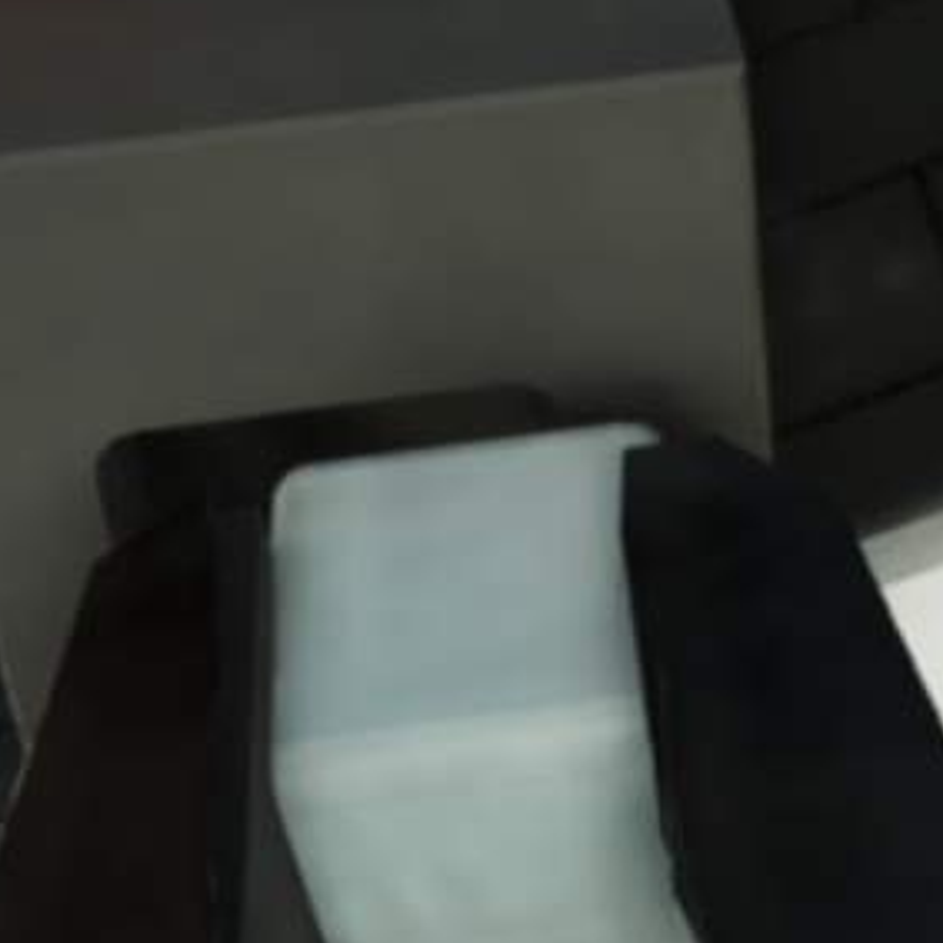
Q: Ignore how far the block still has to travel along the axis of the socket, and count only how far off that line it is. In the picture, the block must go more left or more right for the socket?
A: More left
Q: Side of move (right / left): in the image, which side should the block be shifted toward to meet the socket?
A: Left
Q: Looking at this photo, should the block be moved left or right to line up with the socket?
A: It should be moved left.
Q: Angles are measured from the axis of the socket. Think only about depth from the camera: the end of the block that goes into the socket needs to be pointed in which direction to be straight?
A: Away from the camera
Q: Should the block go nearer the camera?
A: No
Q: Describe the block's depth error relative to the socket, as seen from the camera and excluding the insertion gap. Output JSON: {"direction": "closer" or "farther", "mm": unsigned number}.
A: {"direction": "closer", "mm": 5.1}
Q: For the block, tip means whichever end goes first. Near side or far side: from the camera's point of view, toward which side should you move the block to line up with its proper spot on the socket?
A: Far side
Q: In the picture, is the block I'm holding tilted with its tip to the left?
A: No
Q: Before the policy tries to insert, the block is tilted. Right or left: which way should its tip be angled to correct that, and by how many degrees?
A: Left, 2 degrees
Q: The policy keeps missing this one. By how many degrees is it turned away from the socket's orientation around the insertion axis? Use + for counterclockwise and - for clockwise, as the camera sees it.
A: 2°
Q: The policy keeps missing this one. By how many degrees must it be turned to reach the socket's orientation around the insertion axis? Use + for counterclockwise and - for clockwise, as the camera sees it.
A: -2°
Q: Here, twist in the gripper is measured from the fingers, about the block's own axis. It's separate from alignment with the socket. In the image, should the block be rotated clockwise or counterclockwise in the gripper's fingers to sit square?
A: counterclockwise
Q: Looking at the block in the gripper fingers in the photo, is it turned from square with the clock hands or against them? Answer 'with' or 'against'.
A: with
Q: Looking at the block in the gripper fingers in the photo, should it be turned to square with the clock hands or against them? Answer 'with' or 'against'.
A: against
